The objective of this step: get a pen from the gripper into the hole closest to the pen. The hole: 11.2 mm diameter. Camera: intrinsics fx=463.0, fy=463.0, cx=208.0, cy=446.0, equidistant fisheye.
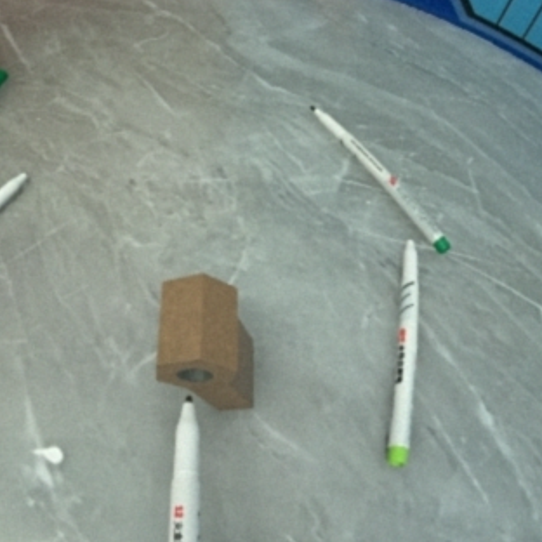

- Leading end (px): (189, 395)
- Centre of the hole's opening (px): (194, 375)
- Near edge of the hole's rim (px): (195, 369)
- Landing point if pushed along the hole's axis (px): (189, 383)
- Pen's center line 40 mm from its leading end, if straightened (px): (185, 505)

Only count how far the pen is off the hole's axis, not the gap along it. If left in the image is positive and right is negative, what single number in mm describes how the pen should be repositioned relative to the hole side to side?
-1.8 mm

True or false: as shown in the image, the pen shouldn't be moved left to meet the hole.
True

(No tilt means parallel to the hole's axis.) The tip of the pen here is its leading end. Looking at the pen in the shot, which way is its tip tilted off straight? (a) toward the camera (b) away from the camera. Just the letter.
b

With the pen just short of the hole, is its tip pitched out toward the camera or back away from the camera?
Back away from the camera

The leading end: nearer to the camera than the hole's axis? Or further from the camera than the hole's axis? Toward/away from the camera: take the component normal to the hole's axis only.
Further

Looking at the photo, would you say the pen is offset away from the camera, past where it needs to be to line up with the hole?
Yes
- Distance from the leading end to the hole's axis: 8.5 mm
